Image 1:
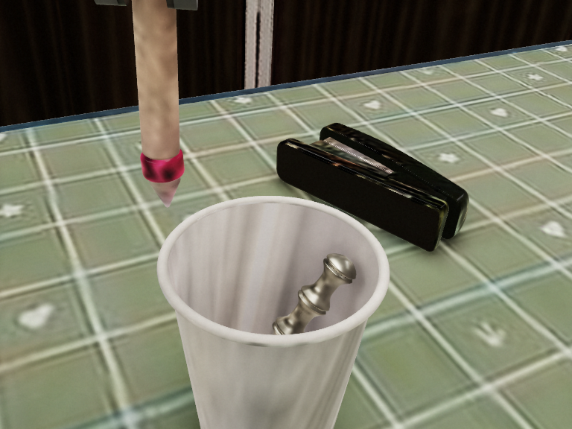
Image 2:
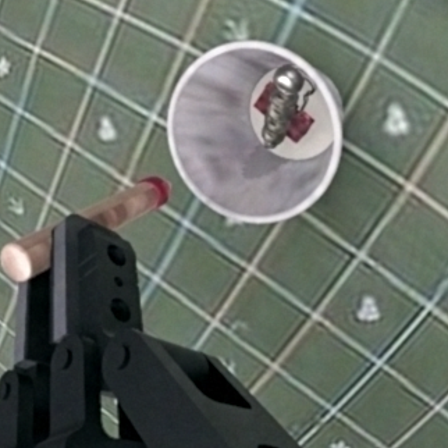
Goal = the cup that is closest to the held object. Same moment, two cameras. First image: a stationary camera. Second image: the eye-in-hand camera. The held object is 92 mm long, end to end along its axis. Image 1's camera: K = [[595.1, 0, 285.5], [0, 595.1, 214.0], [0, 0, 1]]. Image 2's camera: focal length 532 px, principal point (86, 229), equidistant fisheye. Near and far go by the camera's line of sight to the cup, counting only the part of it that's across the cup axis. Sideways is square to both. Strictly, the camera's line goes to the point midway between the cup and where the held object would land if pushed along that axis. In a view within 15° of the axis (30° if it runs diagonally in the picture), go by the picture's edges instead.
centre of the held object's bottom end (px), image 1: (167, 206)
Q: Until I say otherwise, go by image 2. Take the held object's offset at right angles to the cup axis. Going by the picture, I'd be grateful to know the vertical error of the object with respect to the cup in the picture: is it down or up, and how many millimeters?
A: Down, 3.2 mm
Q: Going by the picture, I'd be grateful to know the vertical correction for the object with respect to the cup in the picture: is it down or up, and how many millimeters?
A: Up, 3.2 mm
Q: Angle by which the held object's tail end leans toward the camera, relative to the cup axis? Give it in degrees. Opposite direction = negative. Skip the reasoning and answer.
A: 1
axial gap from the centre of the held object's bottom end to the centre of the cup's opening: 17.2 mm
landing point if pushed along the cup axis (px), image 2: (188, 174)
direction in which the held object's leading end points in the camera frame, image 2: [0.57, -0.29, 0.77]
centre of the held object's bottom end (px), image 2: (170, 183)
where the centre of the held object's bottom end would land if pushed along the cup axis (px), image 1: (170, 252)
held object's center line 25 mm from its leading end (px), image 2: (139, 199)
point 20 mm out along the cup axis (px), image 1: (276, 203)
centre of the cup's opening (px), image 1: (274, 256)
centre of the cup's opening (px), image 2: (249, 134)
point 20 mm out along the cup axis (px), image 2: (232, 142)
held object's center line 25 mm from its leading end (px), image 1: (162, 131)
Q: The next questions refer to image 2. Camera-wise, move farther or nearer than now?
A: Nearer
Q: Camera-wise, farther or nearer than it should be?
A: Farther
